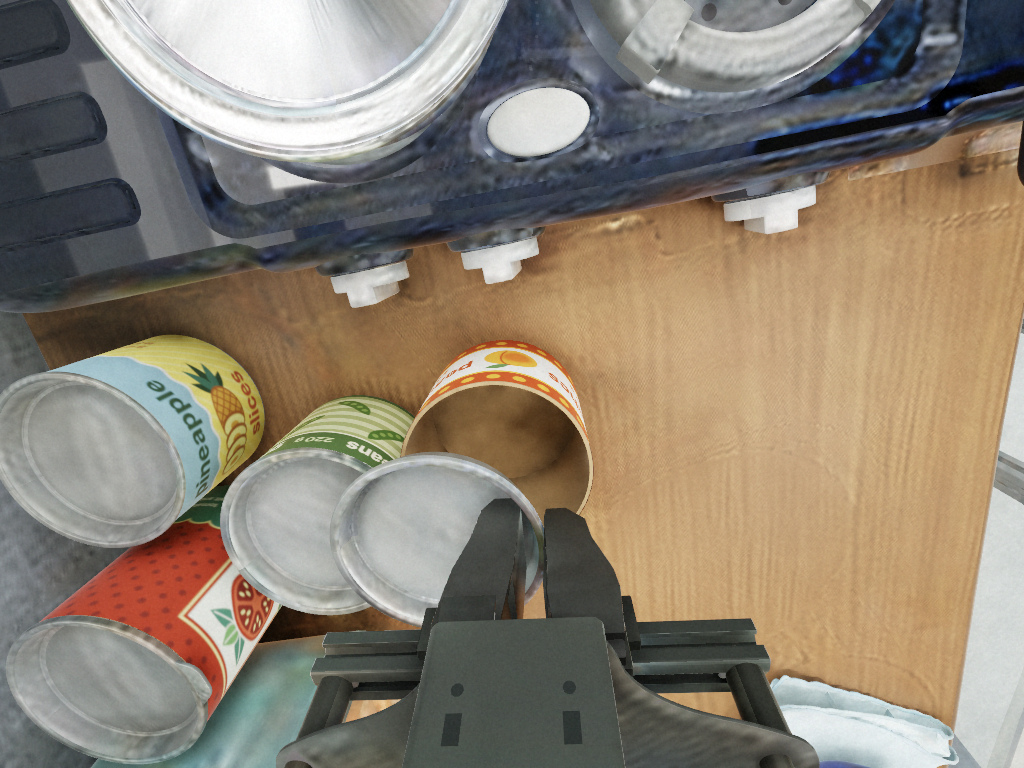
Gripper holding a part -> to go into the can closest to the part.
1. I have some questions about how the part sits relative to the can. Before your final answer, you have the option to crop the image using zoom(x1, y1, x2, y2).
zoom(280, 310, 690, 720)
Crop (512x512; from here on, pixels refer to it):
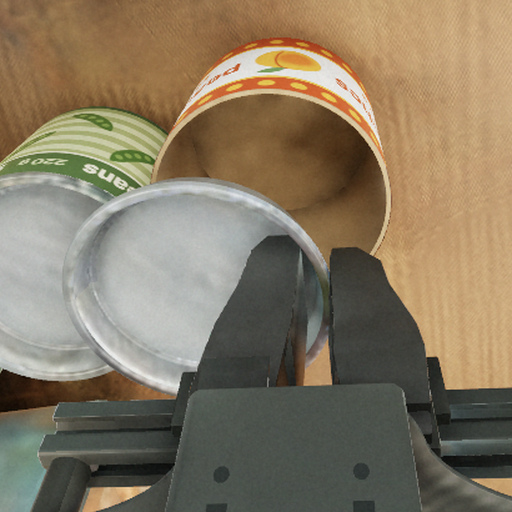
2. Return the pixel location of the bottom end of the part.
[204, 277]
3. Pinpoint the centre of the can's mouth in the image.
[270, 202]
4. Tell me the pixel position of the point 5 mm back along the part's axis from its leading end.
[200, 291]
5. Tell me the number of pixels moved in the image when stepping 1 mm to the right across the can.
3.7
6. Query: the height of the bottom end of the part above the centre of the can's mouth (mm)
15
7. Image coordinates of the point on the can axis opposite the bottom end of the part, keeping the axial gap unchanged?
[265, 232]
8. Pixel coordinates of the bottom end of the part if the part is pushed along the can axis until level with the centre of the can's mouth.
[213, 244]
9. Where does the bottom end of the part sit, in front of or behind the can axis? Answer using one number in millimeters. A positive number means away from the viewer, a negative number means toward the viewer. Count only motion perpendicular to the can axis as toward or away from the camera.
17
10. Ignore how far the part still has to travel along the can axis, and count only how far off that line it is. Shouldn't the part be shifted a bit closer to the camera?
Yes
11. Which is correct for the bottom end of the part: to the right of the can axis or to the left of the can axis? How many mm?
13 mm left
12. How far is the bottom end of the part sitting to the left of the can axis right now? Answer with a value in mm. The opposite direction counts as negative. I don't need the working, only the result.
13
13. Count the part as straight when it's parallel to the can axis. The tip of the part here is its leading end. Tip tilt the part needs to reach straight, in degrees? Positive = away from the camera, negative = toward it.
+5°
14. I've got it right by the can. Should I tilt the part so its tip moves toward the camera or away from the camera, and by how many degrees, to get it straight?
Tip away from the camera, 5°
